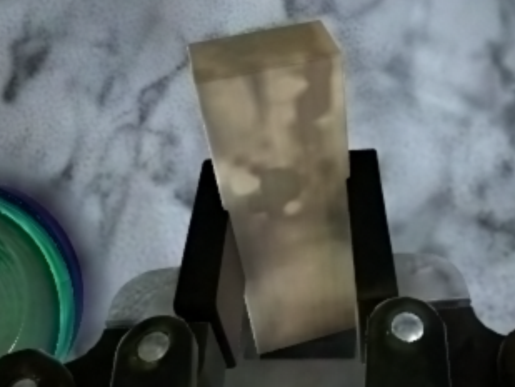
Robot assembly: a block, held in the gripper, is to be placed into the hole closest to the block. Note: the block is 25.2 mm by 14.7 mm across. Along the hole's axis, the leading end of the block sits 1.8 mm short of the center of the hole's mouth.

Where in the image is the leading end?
(302, 316)

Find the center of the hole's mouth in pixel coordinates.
(302, 331)

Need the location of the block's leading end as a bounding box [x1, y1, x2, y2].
[248, 281, 360, 356]

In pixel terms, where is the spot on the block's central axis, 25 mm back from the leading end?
(292, 247)

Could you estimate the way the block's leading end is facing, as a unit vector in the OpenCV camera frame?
[0.07, 0.81, 0.59]

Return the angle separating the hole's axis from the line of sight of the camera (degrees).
41.1

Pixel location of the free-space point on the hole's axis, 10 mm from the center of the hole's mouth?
(297, 302)

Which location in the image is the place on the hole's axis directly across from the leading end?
(301, 326)

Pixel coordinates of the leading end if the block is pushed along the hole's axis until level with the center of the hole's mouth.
(303, 321)

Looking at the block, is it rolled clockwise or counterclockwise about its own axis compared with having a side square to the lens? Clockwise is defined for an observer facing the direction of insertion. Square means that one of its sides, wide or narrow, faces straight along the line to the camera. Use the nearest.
Counterclockwise

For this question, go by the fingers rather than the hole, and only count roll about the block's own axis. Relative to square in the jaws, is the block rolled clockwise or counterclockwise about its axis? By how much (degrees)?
14.0° counterclockwise

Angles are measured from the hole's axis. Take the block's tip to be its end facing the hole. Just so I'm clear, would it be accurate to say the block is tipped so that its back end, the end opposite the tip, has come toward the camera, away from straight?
Yes

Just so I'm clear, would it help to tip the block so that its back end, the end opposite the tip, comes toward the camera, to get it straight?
No

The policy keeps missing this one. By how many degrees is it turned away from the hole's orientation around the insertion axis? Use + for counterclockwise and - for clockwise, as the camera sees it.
18.9°

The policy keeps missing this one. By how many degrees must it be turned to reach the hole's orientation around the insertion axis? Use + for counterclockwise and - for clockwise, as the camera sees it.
-18.9°

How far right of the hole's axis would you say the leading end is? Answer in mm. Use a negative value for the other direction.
1

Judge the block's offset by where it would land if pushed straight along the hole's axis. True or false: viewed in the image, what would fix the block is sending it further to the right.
False

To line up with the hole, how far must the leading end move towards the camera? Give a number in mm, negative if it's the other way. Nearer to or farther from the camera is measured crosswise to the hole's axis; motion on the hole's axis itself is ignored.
3

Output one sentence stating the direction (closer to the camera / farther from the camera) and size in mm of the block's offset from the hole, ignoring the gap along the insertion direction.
The block is 3 mm farther from the camera.
